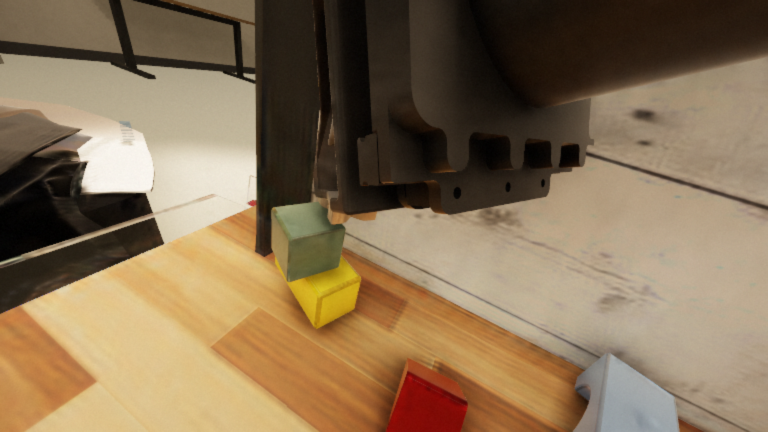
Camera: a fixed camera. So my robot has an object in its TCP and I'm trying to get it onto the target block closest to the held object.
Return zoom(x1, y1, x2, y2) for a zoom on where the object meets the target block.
zoom(210, 100, 450, 340)
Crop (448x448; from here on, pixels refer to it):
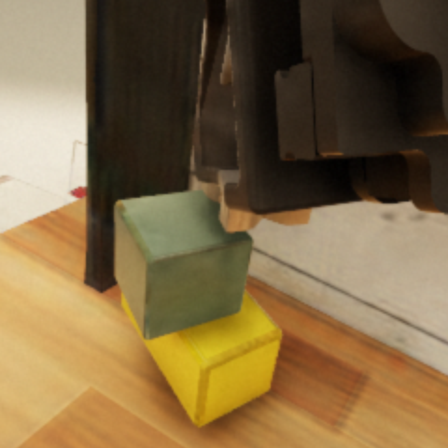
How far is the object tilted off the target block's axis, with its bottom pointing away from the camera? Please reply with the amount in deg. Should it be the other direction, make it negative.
0
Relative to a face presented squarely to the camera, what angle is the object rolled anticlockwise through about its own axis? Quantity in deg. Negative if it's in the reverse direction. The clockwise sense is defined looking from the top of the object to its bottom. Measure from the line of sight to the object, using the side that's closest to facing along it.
27
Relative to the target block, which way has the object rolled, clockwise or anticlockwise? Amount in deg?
clockwise, 7°
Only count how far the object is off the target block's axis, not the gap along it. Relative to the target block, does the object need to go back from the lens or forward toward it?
Forward toward the lens, 5 mm.
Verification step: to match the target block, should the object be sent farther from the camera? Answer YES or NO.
NO
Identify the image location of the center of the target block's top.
(184,218)
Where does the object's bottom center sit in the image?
(253,205)
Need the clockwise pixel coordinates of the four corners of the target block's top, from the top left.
(113,198), (211,186), (255,238), (148,260)
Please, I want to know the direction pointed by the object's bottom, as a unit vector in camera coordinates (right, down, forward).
[-0.22, 0.83, 0.51]
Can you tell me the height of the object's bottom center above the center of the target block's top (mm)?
4 mm
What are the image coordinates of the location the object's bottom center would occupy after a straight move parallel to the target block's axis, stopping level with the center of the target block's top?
(251,217)
